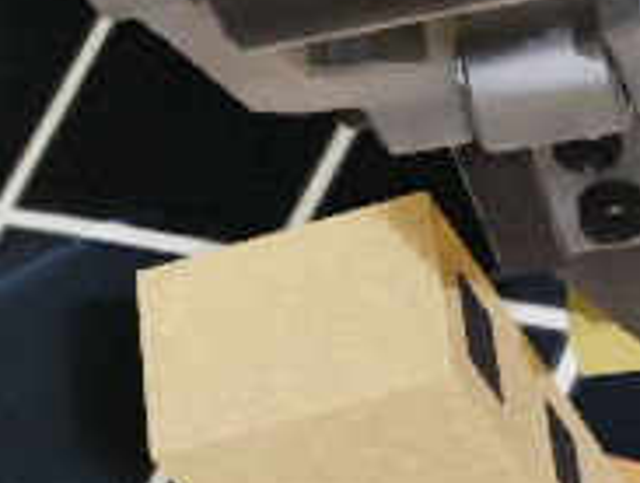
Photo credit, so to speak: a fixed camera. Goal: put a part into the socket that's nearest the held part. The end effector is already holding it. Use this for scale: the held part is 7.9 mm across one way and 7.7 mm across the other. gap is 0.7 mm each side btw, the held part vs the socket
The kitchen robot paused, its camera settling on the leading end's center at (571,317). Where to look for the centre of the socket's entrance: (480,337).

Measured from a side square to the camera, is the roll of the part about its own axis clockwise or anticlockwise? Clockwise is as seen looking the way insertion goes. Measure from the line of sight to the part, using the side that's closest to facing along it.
clockwise
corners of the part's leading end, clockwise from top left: (561,258), (578,303), (581,376), (565,332)
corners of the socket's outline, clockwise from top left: (457,270), (490,318), (502,403), (469,356)
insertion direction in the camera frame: [-0.88, 0.27, 0.38]
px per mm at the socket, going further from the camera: 2.4
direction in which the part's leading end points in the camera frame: [-0.93, 0.13, 0.35]
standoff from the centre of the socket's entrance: 8 mm
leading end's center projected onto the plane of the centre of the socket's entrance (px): (480,341)
